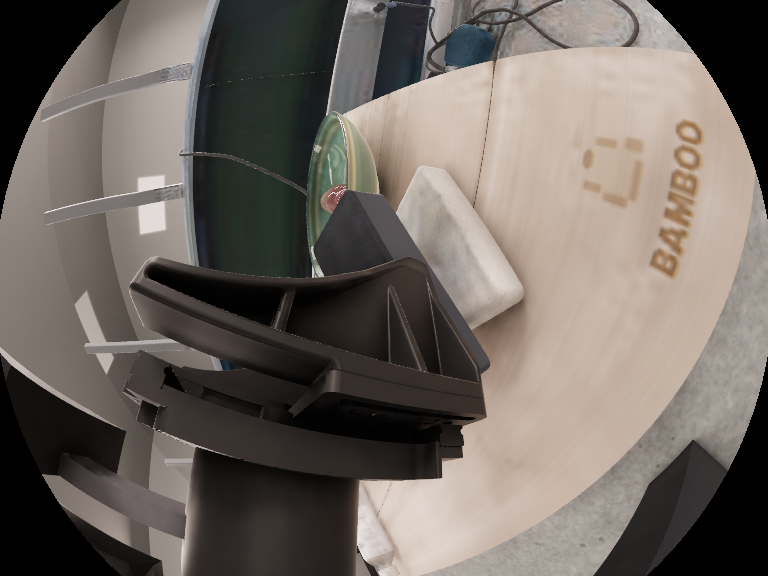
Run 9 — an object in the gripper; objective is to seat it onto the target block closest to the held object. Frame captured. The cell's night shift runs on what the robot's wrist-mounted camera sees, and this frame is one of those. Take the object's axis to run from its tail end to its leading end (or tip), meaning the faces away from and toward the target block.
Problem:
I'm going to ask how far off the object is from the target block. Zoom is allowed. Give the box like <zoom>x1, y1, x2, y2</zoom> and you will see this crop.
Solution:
<zoom>220, 100, 660, 540</zoom>
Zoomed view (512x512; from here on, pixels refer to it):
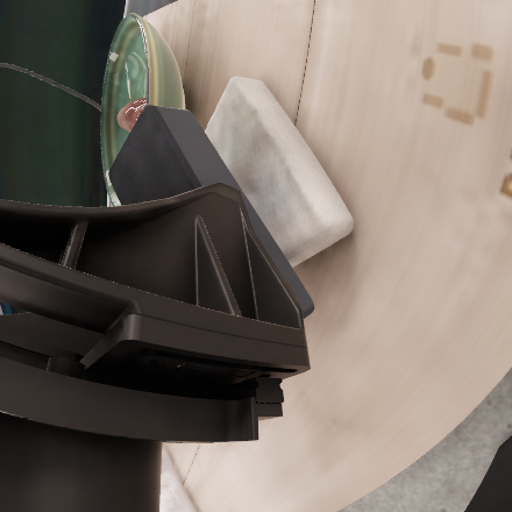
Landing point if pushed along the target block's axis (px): (243, 222)
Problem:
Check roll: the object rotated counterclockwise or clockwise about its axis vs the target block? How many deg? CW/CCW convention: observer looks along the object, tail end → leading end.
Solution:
0°
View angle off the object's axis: 45°
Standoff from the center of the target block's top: 18.8 mm
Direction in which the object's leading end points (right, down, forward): [0.75, -0.11, 0.65]
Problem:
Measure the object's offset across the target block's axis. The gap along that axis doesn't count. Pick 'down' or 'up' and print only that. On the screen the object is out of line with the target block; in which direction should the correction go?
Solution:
up
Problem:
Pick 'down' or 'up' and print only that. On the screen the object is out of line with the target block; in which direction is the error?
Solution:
down
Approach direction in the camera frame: [0.90, -0.07, 0.42]
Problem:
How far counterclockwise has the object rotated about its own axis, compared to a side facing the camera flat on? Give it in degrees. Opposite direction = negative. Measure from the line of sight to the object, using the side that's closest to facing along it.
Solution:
27
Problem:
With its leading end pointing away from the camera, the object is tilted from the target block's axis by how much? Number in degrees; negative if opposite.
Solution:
16
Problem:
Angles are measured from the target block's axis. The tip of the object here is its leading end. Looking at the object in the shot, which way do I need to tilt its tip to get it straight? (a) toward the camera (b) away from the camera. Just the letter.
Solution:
a
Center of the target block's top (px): (242, 178)
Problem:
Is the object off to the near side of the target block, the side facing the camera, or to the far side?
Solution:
far
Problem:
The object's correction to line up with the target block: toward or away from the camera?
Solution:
Toward
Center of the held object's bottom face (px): (212, 225)
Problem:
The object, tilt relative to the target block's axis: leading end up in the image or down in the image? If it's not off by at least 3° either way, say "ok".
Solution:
ok
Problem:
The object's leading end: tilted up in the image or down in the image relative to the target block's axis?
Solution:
Up
